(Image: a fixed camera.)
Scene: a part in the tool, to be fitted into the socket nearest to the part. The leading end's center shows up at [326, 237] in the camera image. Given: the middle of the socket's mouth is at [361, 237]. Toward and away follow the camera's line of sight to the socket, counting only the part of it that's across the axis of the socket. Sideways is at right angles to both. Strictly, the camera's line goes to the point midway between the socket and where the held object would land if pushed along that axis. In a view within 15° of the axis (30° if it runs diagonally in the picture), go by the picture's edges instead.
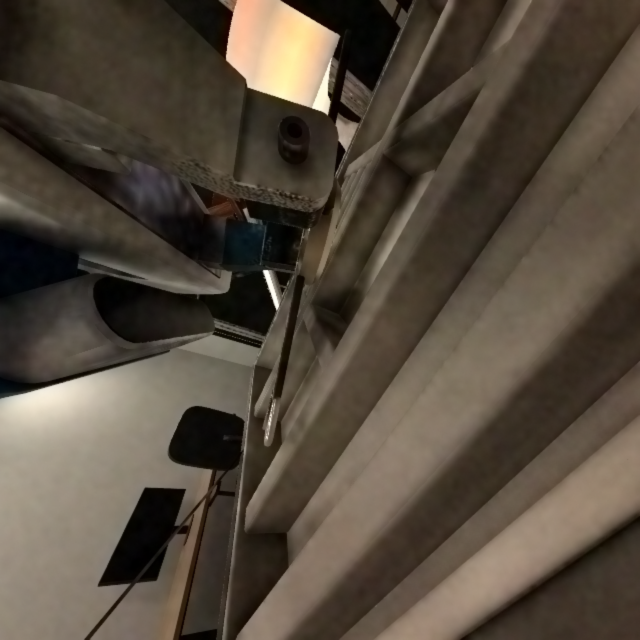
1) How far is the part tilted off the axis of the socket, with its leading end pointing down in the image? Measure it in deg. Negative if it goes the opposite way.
-12.5

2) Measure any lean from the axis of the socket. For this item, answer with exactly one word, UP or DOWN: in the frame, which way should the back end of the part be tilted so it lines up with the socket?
UP

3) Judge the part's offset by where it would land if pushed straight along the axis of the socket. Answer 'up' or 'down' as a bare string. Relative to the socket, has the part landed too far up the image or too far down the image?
down

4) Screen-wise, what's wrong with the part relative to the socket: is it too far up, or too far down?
It's too far down on the screen.

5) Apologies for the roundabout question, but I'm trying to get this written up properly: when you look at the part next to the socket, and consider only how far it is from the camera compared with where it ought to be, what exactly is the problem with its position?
It's too far from the camera

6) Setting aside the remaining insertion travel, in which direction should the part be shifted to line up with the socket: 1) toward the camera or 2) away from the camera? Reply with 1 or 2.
1

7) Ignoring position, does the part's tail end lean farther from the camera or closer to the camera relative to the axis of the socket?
farther

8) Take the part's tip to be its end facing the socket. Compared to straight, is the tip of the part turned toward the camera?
Yes

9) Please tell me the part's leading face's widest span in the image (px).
106 px

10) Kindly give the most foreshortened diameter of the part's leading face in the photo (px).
13 px

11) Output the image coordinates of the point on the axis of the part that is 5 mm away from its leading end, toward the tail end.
[312, 234]

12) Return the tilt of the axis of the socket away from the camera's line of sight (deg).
68.6°

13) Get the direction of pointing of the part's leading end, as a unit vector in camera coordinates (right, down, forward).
[0.96, 0.19, 0.19]

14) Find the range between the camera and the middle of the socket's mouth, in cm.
7.9 cm

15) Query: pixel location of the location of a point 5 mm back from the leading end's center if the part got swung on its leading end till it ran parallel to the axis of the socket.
[313, 230]

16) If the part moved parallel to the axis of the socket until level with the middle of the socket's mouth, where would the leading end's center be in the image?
[351, 251]
